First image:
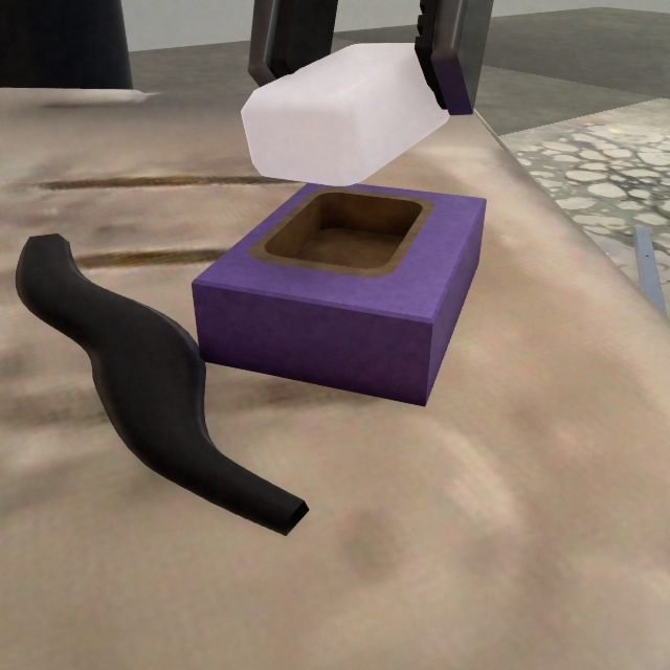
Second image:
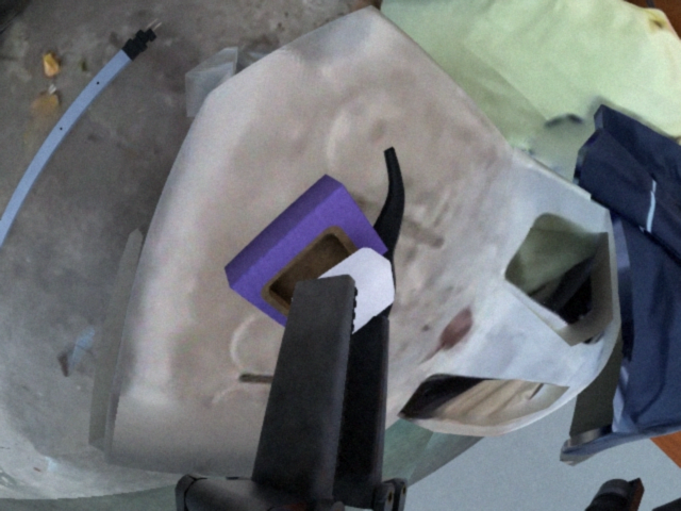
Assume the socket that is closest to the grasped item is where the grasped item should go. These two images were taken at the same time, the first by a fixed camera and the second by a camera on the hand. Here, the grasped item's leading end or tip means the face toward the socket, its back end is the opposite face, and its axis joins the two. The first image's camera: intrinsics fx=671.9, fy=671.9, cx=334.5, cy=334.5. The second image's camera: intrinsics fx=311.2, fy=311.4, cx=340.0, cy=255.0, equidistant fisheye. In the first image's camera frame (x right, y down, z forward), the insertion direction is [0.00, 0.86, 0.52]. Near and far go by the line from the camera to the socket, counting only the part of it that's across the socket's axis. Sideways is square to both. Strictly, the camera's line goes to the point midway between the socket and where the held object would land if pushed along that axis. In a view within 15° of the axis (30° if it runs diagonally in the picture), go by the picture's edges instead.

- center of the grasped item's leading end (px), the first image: (357,148)
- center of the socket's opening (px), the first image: (348,225)
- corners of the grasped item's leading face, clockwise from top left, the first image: (250,179), (360,114), (456,120), (353,194)
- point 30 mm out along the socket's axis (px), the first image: (350,84)
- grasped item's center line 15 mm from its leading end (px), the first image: (346,72)
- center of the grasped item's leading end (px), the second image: (335,289)
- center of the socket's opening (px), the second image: (314,276)
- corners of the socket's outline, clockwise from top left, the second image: (264,291), (332,228), (360,263), (299,318)
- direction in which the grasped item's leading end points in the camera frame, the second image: [-0.58, -0.45, 0.68]
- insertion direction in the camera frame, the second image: [-0.44, -0.46, 0.77]
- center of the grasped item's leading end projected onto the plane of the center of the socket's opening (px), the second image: (317,267)
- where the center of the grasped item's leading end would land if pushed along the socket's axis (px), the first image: (355,234)
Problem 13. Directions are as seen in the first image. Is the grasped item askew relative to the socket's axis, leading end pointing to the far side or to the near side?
far side
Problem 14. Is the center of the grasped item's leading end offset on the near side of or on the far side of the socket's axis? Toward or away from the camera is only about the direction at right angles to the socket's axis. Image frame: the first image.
near side
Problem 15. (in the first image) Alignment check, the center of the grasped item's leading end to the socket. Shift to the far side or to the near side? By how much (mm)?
far side, 5.0 mm
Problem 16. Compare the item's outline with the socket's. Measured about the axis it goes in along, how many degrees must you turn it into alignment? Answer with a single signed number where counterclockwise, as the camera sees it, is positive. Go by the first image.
+17 degrees
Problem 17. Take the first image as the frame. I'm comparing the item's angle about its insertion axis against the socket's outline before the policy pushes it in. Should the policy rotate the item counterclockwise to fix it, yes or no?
Yes.
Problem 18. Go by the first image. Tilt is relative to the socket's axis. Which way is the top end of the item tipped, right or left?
It's tipped left.
